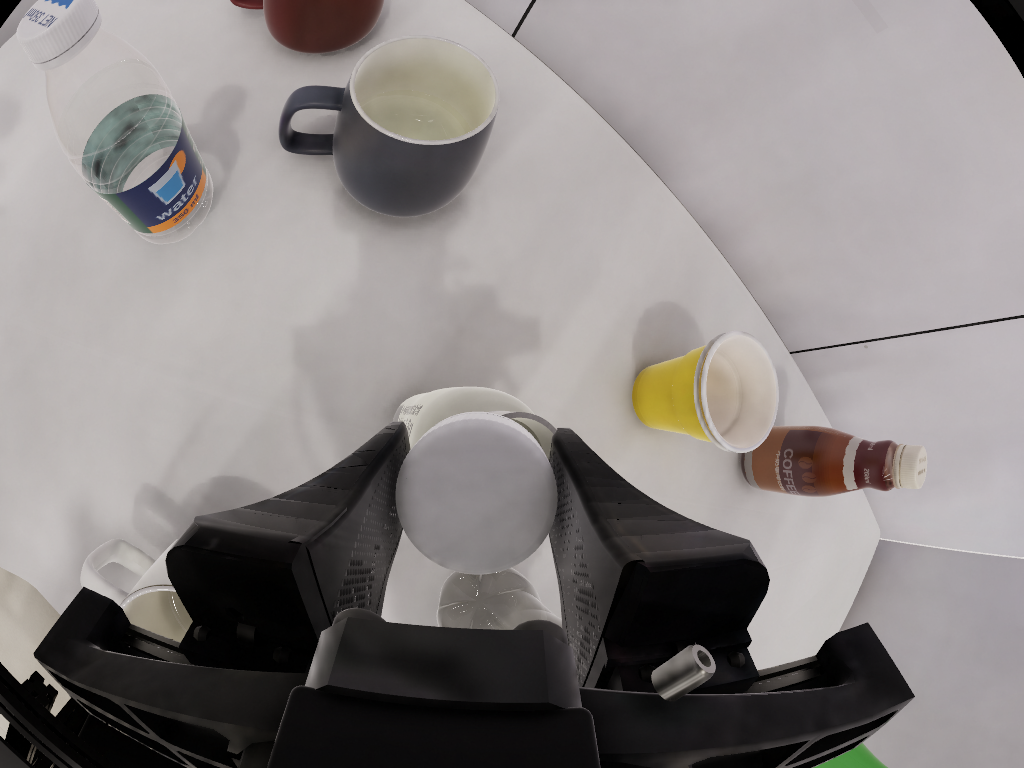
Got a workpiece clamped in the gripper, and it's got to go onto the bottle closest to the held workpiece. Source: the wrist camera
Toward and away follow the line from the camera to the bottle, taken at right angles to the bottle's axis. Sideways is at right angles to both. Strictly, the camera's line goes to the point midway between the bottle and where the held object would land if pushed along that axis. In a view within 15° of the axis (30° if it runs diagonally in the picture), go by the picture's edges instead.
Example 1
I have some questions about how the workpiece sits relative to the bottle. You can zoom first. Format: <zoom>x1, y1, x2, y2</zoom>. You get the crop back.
<zoom>270, 330, 610, 670</zoom>
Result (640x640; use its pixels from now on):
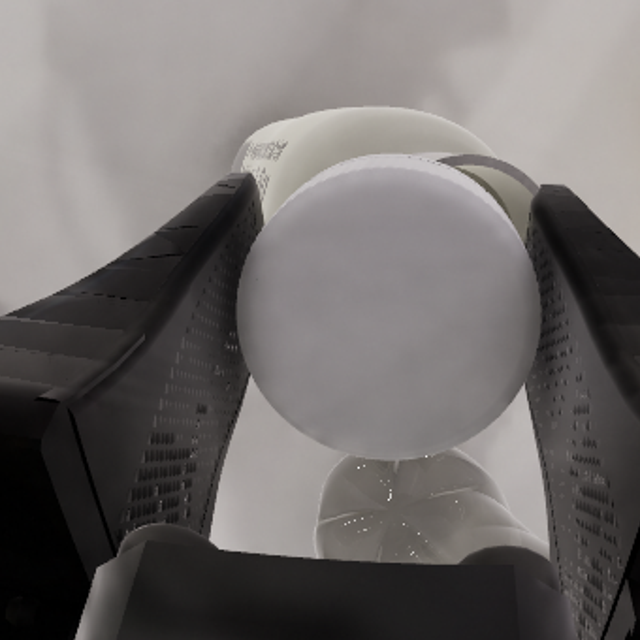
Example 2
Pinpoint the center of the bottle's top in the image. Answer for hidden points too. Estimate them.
(469, 259)
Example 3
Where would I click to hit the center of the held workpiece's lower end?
(391, 289)
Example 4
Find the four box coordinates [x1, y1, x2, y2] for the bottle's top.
[367, 154, 562, 362]
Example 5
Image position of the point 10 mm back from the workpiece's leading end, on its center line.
(389, 307)
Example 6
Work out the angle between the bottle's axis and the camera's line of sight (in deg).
22.6
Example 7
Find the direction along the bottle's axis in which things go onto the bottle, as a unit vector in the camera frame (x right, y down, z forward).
[-0.35, 0.06, 0.93]
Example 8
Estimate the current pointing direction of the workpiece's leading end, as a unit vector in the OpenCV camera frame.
[-0.05, -0.01, 1.00]
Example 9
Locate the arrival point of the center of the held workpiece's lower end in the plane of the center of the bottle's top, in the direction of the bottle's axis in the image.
(375, 281)
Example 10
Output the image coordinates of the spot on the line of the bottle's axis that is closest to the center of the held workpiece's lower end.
(490, 266)
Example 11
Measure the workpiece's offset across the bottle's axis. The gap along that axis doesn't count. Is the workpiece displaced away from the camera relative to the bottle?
No
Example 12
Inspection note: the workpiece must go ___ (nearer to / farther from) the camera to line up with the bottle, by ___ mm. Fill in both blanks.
Farther from, 12.9 mm
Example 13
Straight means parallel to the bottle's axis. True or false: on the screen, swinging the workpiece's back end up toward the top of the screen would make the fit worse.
False
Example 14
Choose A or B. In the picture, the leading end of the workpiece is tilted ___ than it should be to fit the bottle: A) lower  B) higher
B
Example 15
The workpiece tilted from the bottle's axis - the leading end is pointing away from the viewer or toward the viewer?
Away
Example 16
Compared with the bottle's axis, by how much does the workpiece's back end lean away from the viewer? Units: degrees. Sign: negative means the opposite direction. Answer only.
-14.8
